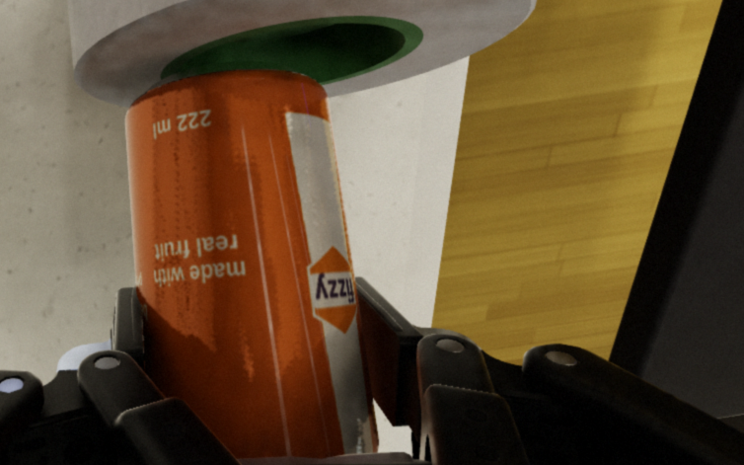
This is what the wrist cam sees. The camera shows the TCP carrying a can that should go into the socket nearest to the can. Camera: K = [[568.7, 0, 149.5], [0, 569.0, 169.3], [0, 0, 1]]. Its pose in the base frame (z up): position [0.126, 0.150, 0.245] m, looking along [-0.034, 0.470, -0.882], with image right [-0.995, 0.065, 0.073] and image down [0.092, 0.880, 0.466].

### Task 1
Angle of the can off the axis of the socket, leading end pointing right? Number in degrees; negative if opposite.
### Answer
0

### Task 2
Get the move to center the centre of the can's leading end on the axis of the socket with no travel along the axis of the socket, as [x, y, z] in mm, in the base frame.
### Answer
[-18.2, -2.3, 3.3]

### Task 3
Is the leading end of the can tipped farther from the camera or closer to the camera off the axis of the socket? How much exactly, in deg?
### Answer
farther, 6 deg

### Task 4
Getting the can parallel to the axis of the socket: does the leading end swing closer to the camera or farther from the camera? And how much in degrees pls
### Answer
closer, 6 deg

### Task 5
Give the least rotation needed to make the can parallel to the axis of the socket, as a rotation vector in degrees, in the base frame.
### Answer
[-6, -1, 1]

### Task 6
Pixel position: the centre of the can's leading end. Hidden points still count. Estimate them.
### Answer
(222, 92)

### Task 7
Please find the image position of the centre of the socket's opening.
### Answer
(285, 64)

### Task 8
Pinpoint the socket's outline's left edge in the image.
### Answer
(176, 80)

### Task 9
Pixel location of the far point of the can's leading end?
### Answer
(229, 116)

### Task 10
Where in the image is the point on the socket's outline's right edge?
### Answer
(402, 47)

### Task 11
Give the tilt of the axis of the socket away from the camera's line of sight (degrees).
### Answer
75 deg

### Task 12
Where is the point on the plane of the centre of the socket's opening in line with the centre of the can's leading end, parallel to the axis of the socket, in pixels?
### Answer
(220, 74)

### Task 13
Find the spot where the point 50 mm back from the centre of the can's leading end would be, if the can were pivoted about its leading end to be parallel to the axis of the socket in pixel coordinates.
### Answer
(241, 265)

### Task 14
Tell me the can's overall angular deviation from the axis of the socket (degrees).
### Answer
6 deg
